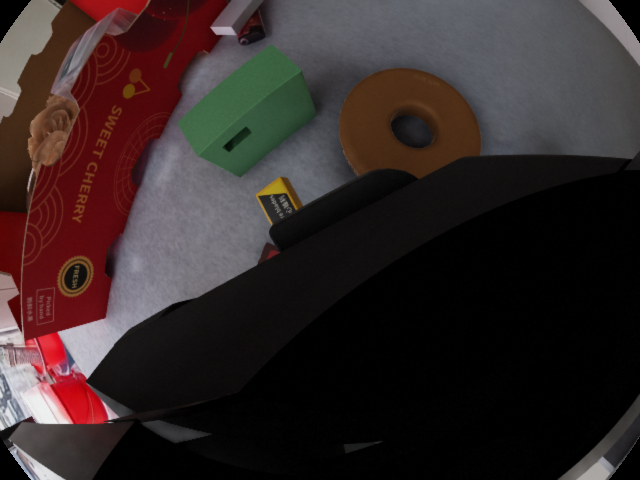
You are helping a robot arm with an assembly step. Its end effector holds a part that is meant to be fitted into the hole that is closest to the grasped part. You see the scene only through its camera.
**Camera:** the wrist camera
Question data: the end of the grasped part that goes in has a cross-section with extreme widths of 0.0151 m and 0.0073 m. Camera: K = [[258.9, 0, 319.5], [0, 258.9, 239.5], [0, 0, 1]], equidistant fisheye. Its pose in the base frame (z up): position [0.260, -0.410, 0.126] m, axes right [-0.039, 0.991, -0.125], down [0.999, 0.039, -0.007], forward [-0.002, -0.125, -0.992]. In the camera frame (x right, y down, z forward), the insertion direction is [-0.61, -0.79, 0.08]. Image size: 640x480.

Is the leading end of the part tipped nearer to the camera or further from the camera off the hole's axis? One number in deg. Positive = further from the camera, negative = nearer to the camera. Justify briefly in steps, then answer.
If it were straight, the part would be seen about 69° from end-on
It's seen about 74° from end-on
Its tail end leans 74 - 69 = 5° further from the camera, so its leading end points nearer to the camera
So: -5

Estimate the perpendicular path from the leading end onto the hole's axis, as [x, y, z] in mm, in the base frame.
[0.1, -0.2, -4.8]

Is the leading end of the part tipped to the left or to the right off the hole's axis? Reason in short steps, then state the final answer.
Leading end at (271, 185)
10 mm back along its center line: (281, 204)
If it were straight, that would be at (283, 202)
The difference has a component of 3.3 px to the left
At about 2.29 px/mm, that's 3.3 / 2.29 = 1.4 mm
Its tail end leans asin(1.4 / 10) = 8° that way, so its leading end points to the right
So: right

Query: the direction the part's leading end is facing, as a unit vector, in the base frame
[-0.86, -0.52, 0.06]

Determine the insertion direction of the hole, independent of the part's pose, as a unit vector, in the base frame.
[-0.77, -0.64, 0.00]

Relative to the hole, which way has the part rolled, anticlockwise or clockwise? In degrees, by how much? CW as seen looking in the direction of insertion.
anticlockwise, 14 deg

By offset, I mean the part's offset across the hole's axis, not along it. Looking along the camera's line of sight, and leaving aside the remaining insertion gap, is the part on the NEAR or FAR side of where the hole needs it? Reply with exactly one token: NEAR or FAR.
NEAR
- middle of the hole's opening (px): (237, 139)
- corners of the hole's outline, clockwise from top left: (221, 147), (246, 126), (252, 132), (229, 152)
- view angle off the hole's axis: 57 deg
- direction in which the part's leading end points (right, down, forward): [-0.48, -0.87, 0.01]
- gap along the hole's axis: 33.7 mm
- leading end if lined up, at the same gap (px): (273, 188)
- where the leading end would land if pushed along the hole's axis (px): (233, 135)
